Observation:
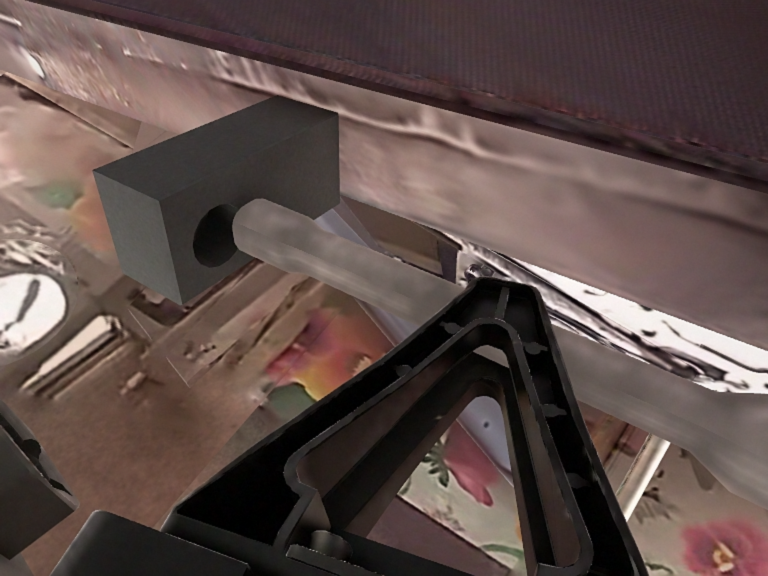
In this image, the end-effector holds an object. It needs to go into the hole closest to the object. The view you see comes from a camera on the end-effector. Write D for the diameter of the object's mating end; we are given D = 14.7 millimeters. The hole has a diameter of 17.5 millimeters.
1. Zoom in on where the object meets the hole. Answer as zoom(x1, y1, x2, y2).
zoom(100, 40, 430, 370)
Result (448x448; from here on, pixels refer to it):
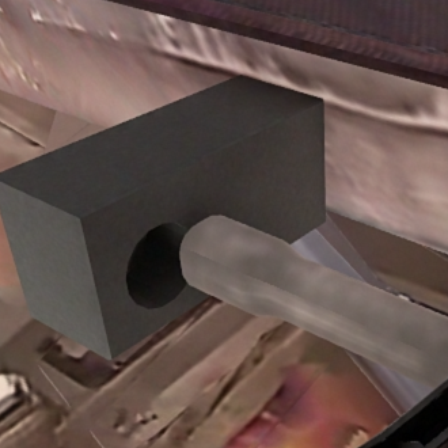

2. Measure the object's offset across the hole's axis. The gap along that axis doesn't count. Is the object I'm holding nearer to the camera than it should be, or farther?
It's farther than it should be.

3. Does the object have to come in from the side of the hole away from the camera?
Yes
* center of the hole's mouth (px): [162, 266]
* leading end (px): [198, 247]
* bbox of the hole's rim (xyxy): [125, 222, 195, 308]
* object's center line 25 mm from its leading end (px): [298, 291]
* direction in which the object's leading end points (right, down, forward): [-0.82, -0.36, 0.43]
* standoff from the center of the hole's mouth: 4.4 mm
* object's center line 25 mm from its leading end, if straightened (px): [298, 291]
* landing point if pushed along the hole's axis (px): [182, 240]
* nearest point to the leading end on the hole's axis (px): [178, 274]
